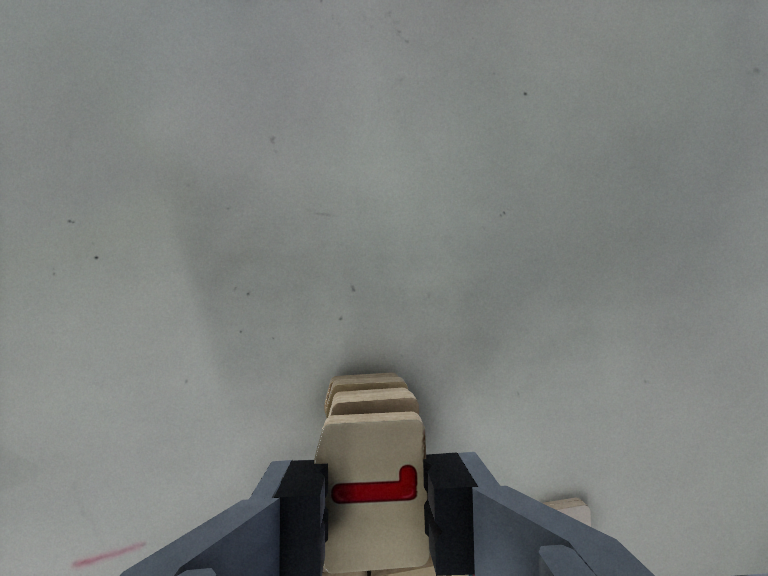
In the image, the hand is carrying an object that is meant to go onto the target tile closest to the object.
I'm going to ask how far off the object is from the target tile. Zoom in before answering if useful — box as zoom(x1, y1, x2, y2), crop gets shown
zoom(240, 316, 500, 576)
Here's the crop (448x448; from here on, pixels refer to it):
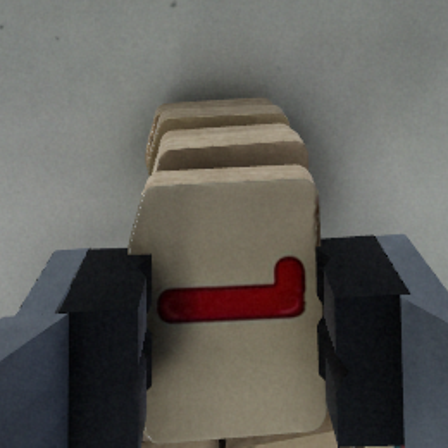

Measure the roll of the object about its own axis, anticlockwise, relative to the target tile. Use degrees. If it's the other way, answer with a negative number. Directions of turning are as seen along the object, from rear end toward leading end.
0

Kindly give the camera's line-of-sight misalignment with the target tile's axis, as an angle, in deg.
32

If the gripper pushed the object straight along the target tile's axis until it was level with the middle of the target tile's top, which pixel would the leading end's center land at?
[221, 250]

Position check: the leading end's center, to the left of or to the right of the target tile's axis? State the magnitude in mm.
1.8 mm left

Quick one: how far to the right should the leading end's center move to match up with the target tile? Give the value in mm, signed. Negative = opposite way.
1.8

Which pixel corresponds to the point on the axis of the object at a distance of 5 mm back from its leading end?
[226, 304]

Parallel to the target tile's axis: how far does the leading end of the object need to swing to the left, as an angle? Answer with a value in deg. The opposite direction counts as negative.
4

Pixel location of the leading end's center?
[226, 284]

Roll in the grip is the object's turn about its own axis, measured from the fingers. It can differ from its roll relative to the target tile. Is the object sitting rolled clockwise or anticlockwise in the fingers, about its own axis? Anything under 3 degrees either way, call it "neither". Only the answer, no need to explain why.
neither

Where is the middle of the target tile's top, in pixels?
[231, 247]

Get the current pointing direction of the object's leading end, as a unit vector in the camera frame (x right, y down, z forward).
[-0.06, 0.06, 1.00]

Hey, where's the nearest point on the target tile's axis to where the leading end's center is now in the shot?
[237, 280]

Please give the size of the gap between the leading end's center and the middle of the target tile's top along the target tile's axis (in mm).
8.7

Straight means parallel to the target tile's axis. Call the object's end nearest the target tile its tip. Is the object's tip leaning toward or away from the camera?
It's leaning away from the camera.

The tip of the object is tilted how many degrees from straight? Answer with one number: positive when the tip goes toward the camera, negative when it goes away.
-5°
